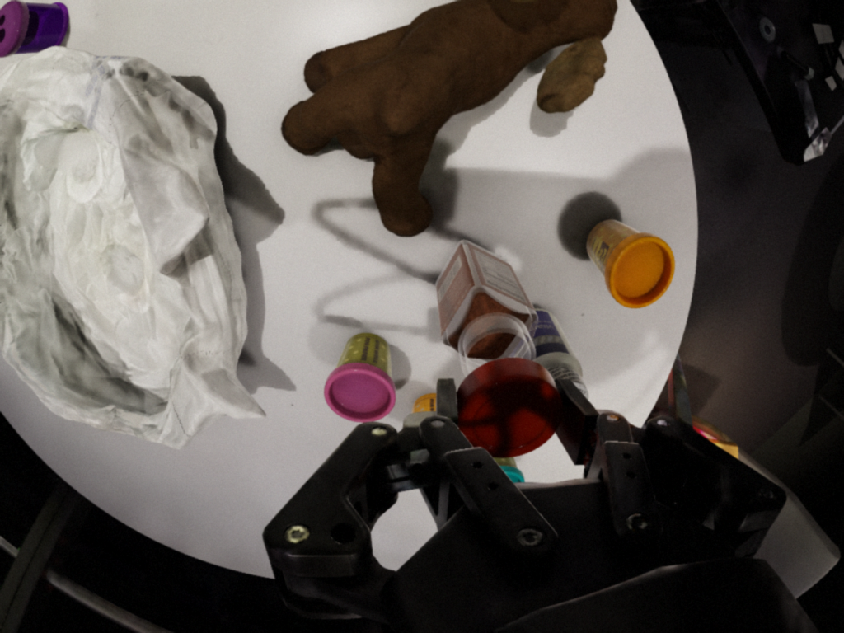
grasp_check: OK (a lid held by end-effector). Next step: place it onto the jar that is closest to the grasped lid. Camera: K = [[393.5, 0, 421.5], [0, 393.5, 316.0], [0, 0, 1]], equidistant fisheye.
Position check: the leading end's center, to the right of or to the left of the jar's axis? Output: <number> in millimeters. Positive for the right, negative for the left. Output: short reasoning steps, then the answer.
Leading end at (506, 400), jar at (499, 360)
Gap along the axis ≈ 31.9 mm
Pushed straight on, it lands at (494, 356)
Its miss has a component of 3.6 px to the left
Scale that way ≈ 2.02 px/mm
Offset = 3.6 / 2.02 = 1.8 mm
Answer: -1.8
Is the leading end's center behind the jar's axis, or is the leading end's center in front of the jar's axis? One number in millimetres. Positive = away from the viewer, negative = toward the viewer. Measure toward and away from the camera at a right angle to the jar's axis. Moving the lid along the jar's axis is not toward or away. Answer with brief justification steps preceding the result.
Leading end at (506, 400), jar at (499, 360)
Gap along the axis ≈ 31.9 mm
Pushed straight on, it lands at (494, 356)
Its miss has a component of 5.2 px toward the viewer
Scale that way ≈ 1.59 px/mm
Offset = 5.2 / 1.59 = 3.3 mm
Answer: -3.3
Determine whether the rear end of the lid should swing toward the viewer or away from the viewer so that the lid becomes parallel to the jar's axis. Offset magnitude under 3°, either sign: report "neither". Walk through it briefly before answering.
Leading end at (506, 400)
10 mm back along its center line: (509, 415)
If it were straight, that would be at (510, 417)
The difference has a component of 1.4 px toward the viewer
At about 1.66 px/mm, that's 1.4 / 1.66 = 0.8 mm
Its rear end leans asin(0.8 / 10) = 5° that way, so its leading end points away from the viewer
Answer: Away
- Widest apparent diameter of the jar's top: 76 px
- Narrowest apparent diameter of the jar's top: 60 px
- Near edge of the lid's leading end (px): (494, 359)
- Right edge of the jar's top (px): (536, 350)
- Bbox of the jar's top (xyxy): [461, 328, 535, 389]
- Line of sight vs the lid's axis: 40°
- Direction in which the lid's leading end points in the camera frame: [0.02, -0.44, 0.90]
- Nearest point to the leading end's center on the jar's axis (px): (511, 404)
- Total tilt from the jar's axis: 5°
